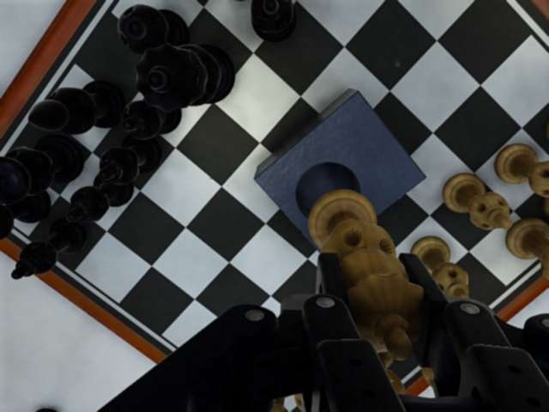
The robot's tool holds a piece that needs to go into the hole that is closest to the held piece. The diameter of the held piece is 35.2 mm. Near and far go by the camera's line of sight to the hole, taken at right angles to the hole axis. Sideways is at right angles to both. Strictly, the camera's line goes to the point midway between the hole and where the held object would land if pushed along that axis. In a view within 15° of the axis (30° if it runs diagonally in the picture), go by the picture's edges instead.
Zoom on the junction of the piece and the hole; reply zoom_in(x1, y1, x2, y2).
zoom_in(150, 80, 450, 380)
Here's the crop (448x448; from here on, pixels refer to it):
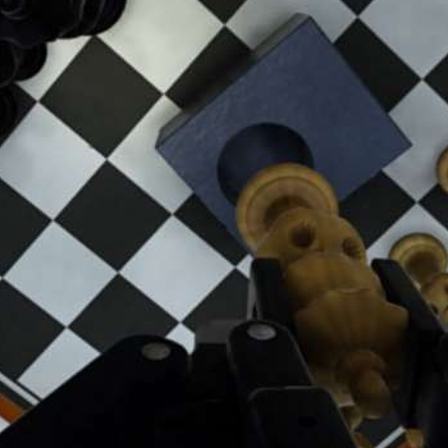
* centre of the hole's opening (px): (265, 170)
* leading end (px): (285, 211)
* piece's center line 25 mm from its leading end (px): (295, 234)
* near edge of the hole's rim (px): (248, 126)
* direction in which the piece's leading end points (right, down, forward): [0.03, -0.26, 0.96]
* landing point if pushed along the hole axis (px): (275, 184)
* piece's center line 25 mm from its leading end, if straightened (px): (295, 236)
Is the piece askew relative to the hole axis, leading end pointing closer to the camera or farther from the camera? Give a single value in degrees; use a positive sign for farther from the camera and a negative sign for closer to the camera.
1.2
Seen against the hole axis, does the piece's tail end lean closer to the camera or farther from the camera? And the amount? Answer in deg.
1.2° closer
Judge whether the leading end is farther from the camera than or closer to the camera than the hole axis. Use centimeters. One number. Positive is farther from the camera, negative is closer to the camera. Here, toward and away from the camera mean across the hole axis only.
0.7
